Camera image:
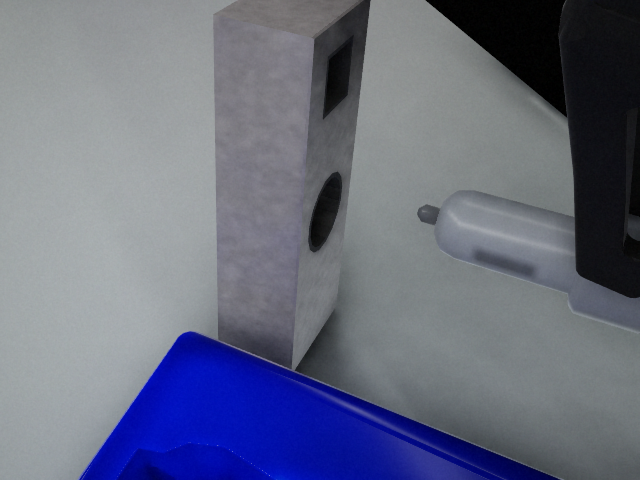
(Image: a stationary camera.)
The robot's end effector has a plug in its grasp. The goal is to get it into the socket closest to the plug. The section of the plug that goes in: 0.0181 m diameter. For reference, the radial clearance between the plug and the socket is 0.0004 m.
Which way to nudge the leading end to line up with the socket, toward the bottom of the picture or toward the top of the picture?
Down

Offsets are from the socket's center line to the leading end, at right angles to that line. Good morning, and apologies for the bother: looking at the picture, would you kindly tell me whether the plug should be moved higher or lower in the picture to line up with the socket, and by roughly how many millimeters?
Lower, by 7 mm

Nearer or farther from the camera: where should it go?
nearer

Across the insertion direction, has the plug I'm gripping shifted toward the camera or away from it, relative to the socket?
It has shifted away from the camera.

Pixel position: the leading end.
(418,211)

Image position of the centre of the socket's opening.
(325,212)

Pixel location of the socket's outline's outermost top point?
(336,177)

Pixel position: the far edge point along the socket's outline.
(335,214)

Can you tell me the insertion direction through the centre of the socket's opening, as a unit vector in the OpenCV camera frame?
[-0.91, -0.29, 0.28]

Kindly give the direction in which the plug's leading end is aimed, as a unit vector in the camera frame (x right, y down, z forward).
[-0.92, -0.29, 0.28]

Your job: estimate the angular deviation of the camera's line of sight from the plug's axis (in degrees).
80

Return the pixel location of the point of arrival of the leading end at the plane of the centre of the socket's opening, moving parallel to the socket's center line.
(340,188)
